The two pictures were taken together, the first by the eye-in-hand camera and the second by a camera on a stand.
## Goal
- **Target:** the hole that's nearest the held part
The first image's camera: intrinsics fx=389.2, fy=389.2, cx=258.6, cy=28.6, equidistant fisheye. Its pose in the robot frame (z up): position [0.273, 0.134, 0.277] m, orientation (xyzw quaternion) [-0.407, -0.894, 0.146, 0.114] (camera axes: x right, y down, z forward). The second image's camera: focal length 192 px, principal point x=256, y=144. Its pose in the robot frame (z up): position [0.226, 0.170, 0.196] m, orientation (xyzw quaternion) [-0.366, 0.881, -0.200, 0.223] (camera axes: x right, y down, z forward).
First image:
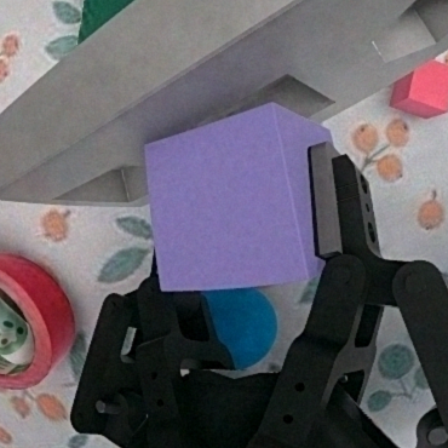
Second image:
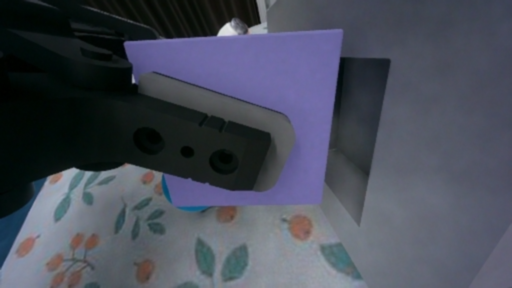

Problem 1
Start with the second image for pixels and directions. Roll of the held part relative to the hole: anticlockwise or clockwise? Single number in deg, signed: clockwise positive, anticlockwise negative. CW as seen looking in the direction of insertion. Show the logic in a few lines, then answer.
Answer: Across its leading end, its midline runs from x=305, y=164 to x=315, y=36
Matched to the hole, that would run from x=305, y=164 to x=315, y=36
So it's rolled about 0°
Answer: 0
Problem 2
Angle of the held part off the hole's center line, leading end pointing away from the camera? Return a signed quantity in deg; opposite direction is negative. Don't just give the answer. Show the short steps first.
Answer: If it were straight, the held part would be seen about 69° from end-on
It's seen about 77° from end-on
Its back end leans 77 - 69 = 8° further from the camera, so its leading end points nearer to the camera
Answer: -8
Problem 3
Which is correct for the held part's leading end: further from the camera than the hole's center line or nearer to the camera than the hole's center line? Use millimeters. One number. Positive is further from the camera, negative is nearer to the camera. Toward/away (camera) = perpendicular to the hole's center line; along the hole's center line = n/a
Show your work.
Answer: The second image: leading end at x=310, y=109, hole at x=327, y=128
The first image: leading end at x=242, y=138, hole at x=257, y=122
Let g be the gap along the axis, d the offset away from the second image's camera, and s the offset downward in the second image
s ≈ -8.1 mm
In the second image it looks 5.5 mm out along the axis: 0.9 g + 0.42 d + 0.02 s = 5.5
In the first image it looks -6.8 mm across the axis (right is positive): -0.72 d + 0.7 s = -6.8
Solving: g = 5.6 mm, d = 1.6 mm
Answer: +1.6
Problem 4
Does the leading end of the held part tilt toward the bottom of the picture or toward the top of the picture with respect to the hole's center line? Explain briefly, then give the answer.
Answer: Leading end at x=310, y=109
10 mm back along its center line: x=284, y=110
If it were straight, that would be at x=285, y=113
The difference has a component of 2.8 px toward the top of the picture
At about 2.58 px/mm, that's 2.8 / 2.58 = 1.1 mm
Its back end leans asin(1.1 / 10) = 6° that way, so its leading end points toward the bottom of the picture
Answer: down
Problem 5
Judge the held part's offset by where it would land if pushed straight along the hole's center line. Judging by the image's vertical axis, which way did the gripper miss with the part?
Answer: Up
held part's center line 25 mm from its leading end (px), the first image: x=254, y=206
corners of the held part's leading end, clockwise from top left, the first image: x=143, y=144, x=272, y=100, x=330, y=129, x=224, y=161
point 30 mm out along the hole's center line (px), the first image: x=285, y=196
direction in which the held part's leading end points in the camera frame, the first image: [-0.17, -0.84, 0.51]
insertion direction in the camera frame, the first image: [-0.34, -0.79, 0.51]
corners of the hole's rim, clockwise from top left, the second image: x=304, y=56, x=391, y=58, x=359, y=227, x=303, y=154
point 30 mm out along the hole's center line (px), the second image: x=251, y=139
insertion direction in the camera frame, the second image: [0.99, -0.15, 0.07]
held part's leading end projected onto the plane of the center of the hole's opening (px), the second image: x=323, y=108
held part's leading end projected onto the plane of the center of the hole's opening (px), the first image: x=238, y=124
